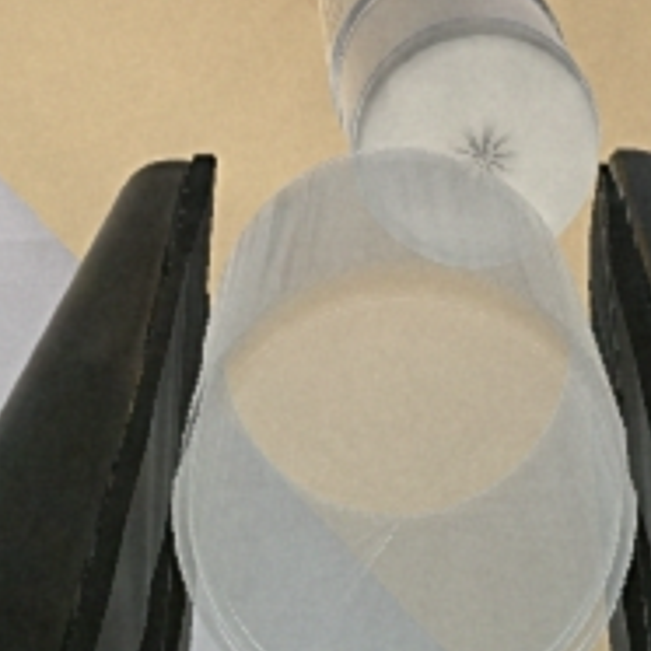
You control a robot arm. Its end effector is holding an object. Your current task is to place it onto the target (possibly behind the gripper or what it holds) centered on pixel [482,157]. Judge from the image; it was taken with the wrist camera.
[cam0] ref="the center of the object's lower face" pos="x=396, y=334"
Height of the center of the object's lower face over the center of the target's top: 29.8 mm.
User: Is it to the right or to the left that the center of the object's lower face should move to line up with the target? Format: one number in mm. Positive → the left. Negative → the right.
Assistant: -10.4
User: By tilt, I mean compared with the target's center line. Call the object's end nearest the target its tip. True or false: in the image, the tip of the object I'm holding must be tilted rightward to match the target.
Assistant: False
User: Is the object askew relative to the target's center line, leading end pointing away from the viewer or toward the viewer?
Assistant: away
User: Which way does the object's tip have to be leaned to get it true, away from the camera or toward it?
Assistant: Toward
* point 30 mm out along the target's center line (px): x=544, y=313
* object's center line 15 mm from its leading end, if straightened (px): x=419, y=454
